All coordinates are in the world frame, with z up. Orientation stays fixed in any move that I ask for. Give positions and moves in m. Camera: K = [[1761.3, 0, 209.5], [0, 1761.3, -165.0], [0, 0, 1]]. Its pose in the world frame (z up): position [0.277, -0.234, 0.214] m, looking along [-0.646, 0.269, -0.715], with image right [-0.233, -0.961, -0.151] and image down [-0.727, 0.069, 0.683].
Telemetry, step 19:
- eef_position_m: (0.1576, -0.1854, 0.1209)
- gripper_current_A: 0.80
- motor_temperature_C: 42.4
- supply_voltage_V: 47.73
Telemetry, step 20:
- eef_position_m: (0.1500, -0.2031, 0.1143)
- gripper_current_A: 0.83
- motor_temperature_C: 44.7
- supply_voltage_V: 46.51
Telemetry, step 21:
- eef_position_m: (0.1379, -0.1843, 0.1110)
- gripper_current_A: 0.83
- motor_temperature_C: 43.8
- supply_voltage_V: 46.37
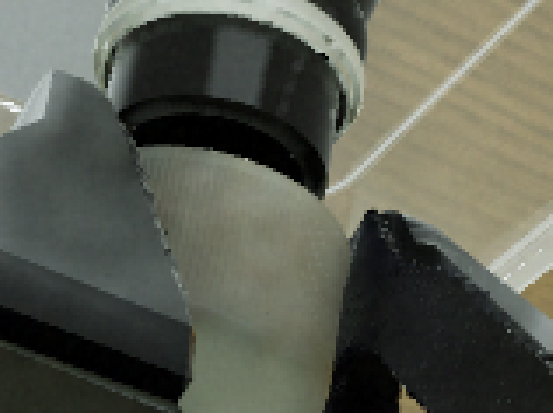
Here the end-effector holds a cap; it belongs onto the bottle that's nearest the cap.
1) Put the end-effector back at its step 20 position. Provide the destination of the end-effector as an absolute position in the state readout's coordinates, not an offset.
(0.1500, -0.2031, 0.1143)

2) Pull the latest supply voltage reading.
46.37 V
